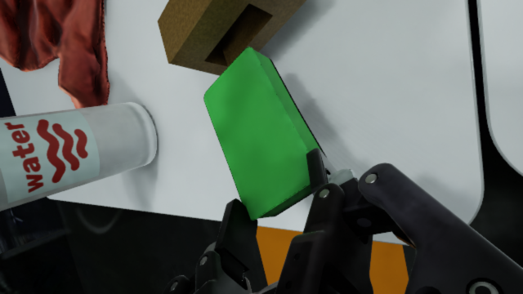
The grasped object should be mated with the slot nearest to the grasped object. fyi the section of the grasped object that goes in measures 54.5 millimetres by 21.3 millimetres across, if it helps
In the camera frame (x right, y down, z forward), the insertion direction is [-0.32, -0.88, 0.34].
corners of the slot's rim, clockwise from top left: [249, 3], [273, 15], [228, 67], [204, 61]
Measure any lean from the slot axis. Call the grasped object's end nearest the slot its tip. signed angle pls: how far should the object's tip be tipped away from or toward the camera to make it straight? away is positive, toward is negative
-6°
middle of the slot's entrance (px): [237, 39]
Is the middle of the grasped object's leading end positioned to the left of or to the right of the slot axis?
left
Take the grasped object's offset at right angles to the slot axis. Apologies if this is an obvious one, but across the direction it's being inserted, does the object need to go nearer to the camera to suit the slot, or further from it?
nearer
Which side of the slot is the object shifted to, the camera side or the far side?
The far side, 13.1 mm.
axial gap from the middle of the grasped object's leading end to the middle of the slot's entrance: 18.5 mm
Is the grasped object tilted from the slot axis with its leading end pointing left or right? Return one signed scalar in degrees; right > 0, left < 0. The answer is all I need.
-4
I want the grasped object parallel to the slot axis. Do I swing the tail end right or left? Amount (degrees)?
4 degrees left
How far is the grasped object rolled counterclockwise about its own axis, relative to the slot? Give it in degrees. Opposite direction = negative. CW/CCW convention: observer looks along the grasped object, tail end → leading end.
-8
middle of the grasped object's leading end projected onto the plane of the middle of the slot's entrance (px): [227, 56]
